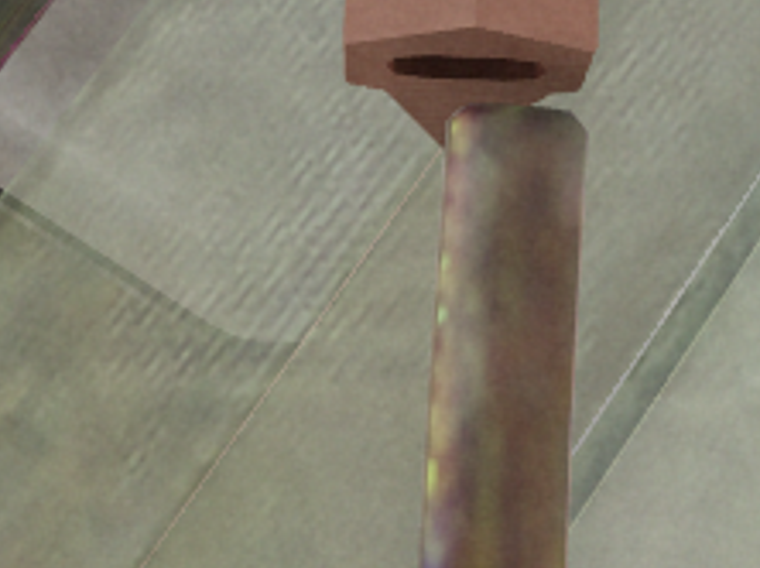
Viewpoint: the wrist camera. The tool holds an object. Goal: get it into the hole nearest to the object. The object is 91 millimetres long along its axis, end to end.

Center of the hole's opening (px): [466, 68]
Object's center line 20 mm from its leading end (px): [509, 326]
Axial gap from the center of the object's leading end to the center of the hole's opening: 4 mm
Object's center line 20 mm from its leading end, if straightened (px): [512, 324]
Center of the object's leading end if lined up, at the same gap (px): [465, 112]
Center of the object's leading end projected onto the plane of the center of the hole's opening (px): [516, 64]
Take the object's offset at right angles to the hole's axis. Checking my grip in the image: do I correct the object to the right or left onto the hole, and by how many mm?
Left, 5 mm
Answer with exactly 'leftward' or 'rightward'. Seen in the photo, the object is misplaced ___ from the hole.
rightward
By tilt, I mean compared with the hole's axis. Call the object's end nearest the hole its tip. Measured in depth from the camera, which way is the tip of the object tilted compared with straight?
Toward the camera
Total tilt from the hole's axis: 3 degrees
